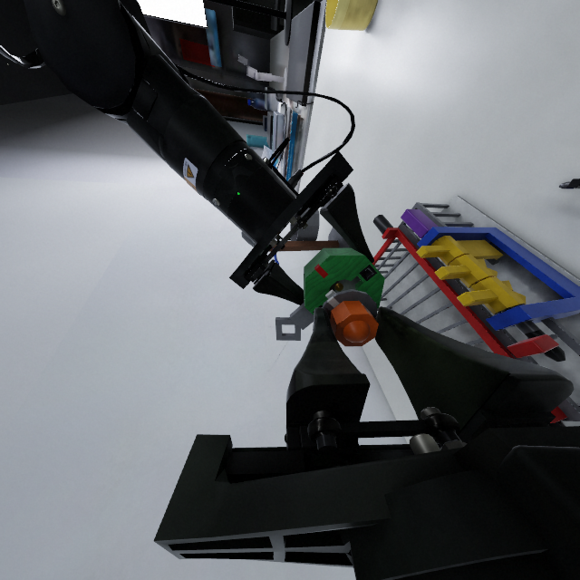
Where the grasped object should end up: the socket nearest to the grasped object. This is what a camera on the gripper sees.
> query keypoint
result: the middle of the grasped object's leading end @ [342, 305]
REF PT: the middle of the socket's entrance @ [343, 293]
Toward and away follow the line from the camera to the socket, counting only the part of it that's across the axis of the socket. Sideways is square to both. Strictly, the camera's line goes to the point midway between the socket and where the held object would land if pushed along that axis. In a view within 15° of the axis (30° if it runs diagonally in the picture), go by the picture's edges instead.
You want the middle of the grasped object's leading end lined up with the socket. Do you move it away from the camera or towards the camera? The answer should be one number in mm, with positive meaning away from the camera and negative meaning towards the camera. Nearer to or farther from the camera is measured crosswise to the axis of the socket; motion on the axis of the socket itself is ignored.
-1.4
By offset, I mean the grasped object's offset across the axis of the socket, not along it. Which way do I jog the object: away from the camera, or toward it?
toward
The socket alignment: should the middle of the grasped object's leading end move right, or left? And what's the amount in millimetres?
5.3 mm right
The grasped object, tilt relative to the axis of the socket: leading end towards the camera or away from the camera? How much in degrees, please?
5 deg towards
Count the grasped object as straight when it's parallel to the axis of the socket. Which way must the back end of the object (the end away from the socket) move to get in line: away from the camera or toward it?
Toward it
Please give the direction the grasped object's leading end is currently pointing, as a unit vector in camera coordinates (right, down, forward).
[0.00, -0.44, 0.90]
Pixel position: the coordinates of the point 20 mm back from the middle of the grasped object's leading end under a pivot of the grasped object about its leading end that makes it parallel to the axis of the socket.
[349, 318]
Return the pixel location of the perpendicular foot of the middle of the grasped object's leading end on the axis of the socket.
[347, 300]
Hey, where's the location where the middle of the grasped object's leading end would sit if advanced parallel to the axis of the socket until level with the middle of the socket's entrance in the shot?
[338, 297]
